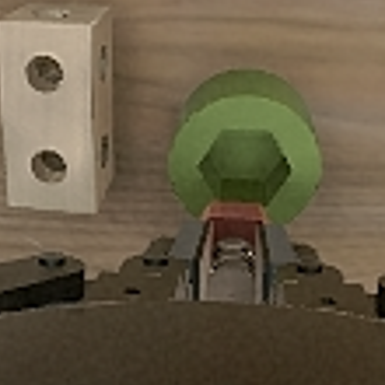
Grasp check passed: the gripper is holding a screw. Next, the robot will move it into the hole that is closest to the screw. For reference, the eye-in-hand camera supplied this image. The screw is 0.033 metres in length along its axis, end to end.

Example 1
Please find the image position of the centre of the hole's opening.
(244, 169)

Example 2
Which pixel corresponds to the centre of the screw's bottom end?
(233, 239)

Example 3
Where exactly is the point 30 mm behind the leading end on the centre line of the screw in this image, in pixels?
(230, 288)

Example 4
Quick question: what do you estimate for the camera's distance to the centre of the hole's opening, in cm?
20.3 cm

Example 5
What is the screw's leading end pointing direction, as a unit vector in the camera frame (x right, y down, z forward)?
[0.04, -0.13, 0.99]

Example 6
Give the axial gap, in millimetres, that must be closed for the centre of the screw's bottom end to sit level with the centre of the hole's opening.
Unclear at this size: about 18 to 39 mm. A closer look would settle it.

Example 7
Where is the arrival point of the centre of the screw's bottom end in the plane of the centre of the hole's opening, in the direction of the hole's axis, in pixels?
(235, 202)

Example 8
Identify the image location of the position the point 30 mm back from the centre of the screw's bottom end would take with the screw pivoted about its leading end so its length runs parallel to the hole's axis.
(230, 302)

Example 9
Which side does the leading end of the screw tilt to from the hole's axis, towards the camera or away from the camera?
away

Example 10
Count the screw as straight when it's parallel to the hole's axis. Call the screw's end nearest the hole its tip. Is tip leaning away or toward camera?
away

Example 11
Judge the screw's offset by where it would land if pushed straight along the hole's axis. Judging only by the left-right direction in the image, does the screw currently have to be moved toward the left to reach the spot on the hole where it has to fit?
No

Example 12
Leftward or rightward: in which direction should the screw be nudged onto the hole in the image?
Rightward

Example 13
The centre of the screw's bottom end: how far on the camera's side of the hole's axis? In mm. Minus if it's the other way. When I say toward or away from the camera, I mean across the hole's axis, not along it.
-11.4

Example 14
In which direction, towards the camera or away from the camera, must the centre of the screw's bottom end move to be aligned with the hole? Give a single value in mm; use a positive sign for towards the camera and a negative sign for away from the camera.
11.4
